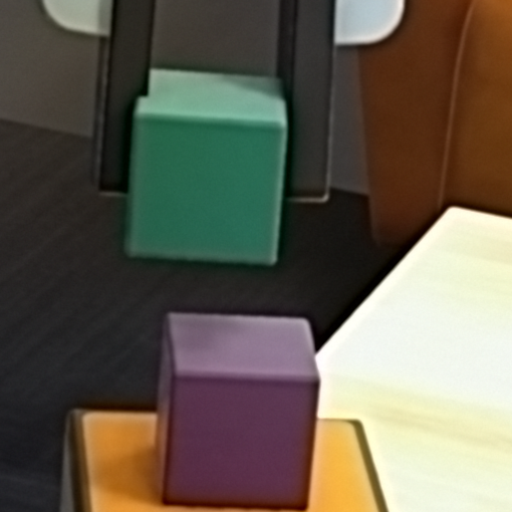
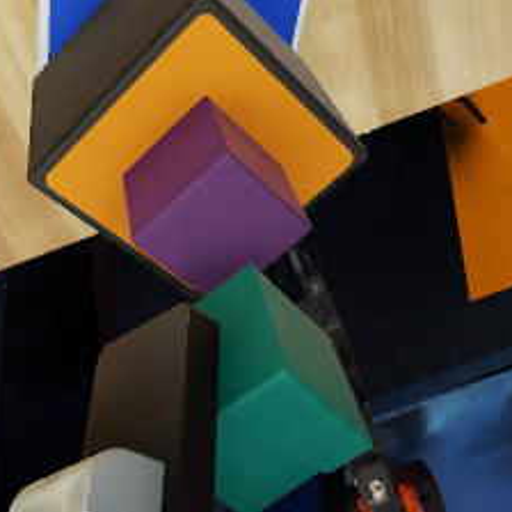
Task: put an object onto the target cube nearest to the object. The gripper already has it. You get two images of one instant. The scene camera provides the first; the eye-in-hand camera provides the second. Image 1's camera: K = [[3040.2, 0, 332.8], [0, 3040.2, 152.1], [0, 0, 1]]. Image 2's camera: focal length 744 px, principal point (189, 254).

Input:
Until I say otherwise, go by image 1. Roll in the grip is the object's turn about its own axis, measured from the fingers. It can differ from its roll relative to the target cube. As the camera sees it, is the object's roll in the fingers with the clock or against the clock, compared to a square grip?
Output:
with the clock

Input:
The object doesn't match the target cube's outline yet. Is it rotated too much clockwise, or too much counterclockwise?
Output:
It's rotated too much clockwise.

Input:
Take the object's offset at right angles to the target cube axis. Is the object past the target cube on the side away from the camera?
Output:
Yes

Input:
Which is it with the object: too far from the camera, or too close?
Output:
Too far from the camera, 7.2 mm.

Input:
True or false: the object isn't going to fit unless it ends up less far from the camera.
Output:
True

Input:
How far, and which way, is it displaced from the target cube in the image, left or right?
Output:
8.6 mm left

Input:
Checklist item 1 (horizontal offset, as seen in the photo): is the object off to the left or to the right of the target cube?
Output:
Left
